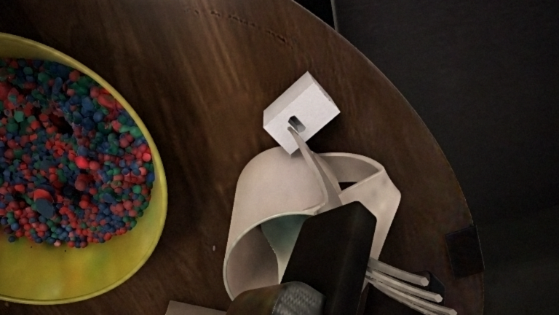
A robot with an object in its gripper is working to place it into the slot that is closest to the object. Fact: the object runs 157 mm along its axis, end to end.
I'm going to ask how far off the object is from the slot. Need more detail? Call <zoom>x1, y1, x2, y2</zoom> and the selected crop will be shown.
<zoom>240, 110, 340, 210</zoom>
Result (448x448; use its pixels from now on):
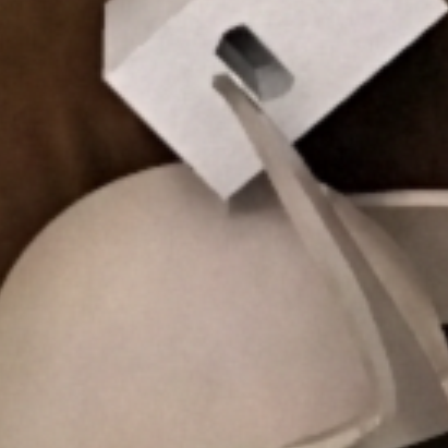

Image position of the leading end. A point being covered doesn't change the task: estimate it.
[239, 99]

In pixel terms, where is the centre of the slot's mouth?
[254, 64]

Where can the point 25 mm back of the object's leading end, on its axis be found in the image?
[272, 156]

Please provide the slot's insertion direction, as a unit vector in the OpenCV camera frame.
[-0.03, -0.38, 0.92]

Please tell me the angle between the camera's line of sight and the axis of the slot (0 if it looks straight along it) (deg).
18

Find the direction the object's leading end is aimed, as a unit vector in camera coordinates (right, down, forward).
[-0.13, -0.33, 0.93]

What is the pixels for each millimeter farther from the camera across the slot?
6.7

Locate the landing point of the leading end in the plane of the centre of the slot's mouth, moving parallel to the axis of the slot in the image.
[231, 61]

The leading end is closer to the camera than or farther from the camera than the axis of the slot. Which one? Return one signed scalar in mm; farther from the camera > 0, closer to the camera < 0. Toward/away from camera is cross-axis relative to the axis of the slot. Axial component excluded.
-1.3

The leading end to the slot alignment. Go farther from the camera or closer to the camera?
farther

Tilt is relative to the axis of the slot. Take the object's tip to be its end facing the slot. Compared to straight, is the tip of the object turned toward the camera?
No

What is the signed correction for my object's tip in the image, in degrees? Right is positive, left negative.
6°
